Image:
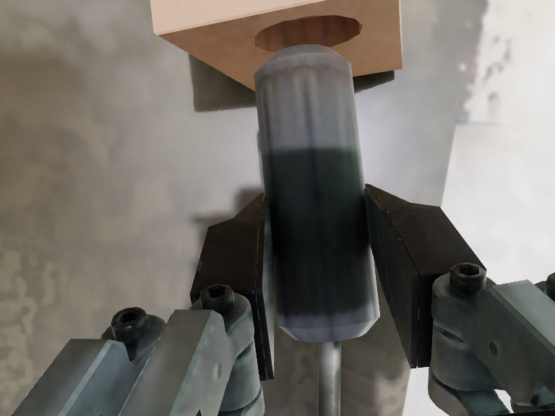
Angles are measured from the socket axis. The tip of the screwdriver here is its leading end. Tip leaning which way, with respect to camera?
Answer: Away from the camera.
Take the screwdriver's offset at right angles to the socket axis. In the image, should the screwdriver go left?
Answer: No
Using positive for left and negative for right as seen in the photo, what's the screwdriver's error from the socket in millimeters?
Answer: +2.4 mm
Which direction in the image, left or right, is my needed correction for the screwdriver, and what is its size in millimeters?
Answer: Right, 2.4 mm
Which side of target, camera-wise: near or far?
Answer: Near.
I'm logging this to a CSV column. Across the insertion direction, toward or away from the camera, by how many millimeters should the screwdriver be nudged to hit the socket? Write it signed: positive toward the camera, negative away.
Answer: -5.1
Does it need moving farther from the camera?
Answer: Yes.
